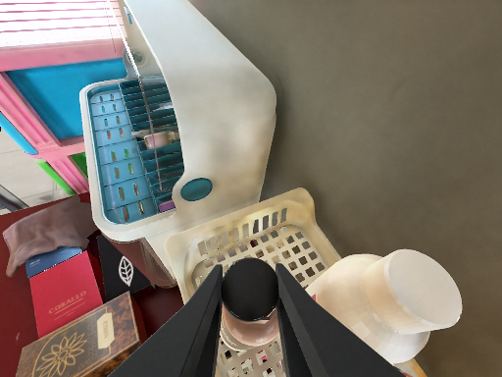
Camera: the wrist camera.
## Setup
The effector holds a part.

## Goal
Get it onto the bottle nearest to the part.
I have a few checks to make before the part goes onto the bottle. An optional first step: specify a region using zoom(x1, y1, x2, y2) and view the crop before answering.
zoom(180, 240, 300, 360)
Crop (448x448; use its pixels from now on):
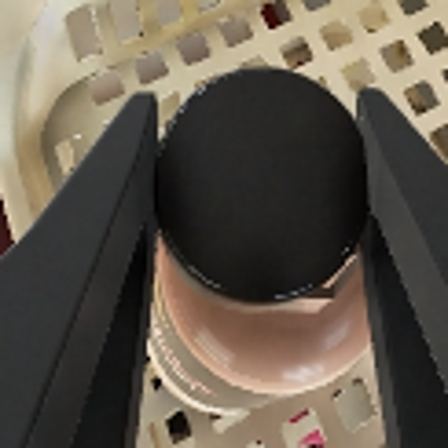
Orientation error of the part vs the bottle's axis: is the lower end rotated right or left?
right
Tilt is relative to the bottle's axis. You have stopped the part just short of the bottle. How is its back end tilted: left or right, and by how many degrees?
Left, 4°
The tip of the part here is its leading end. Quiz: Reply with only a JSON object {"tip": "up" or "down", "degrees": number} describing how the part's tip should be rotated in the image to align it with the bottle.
{"tip": "down", "degrees": 4}
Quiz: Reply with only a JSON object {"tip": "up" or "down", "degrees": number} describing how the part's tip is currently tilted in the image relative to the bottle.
{"tip": "up", "degrees": 4}
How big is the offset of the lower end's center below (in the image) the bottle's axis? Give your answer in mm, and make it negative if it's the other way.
-1
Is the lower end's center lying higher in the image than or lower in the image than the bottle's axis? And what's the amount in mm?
higher, 1 mm
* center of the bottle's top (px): (301, 218)
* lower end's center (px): (253, 200)
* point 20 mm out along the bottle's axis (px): (321, 187)
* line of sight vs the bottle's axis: 13°
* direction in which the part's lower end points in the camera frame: [-0.02, 0.54, 0.84]
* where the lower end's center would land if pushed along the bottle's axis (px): (248, 213)
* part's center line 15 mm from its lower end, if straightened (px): (262, 173)
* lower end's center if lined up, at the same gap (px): (309, 206)
